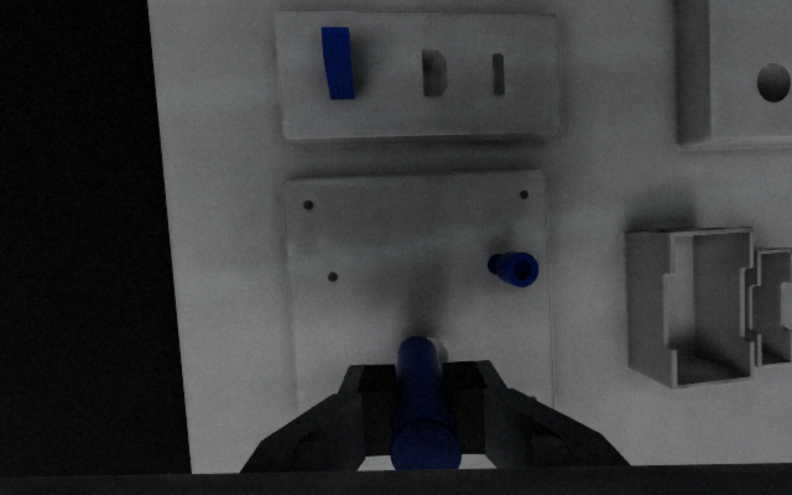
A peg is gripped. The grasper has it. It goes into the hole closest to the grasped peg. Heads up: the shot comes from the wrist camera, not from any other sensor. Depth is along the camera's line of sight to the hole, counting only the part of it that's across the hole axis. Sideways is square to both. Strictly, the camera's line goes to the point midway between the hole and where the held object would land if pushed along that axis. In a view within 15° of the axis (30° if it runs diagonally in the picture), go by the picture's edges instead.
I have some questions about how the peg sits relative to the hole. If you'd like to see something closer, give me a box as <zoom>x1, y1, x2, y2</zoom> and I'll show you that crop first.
<zoom>320, 275, 540, 495</zoom>
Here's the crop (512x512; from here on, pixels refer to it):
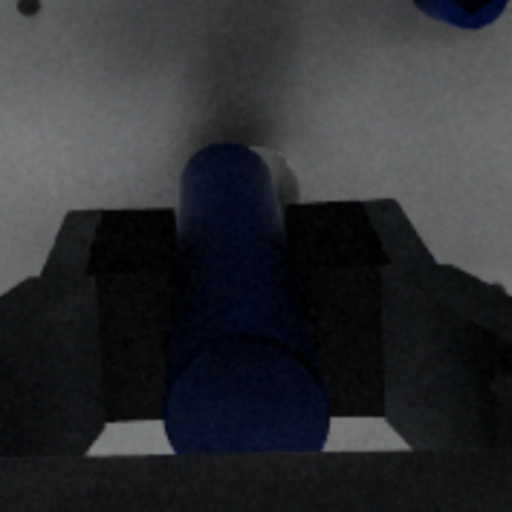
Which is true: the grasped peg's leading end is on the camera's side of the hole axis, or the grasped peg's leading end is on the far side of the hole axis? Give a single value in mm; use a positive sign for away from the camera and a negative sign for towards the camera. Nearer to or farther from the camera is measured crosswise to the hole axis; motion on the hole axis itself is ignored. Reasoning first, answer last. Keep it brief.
Leading end at (226, 186), hole at (253, 194)
Gap along the axis ≈ 3.8 mm
Pushed straight in, it lands at (222, 177)
Its miss has a component of 28.4 px towards the camera
Scale that way ≈ 5.36 px/mm
Offset = 28.4 / 5.36 = 5.3 mm
So: -5.3
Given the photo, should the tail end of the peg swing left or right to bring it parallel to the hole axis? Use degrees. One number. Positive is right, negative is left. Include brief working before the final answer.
Leading end at (226, 186)
30 mm back along its center line: (235, 293)
If it were straight, that would be at (266, 289)
The difference has a component of 30.0 px left
At about 8.0 px/mm, that's 30.0 / 8.0 = 3.8 mm
Its tail end leans asin(3.8 / 30) = 7° that way, so its leading end points right
So: 7
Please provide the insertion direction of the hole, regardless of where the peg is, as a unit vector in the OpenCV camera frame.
[-0.09, -0.03, 1.00]
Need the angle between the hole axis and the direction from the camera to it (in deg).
27°
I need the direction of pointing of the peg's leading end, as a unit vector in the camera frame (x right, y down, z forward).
[0.04, -0.05, 1.00]
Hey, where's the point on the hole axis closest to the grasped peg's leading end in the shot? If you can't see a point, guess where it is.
(257, 204)
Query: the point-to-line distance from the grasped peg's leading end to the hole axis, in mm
6.5 mm
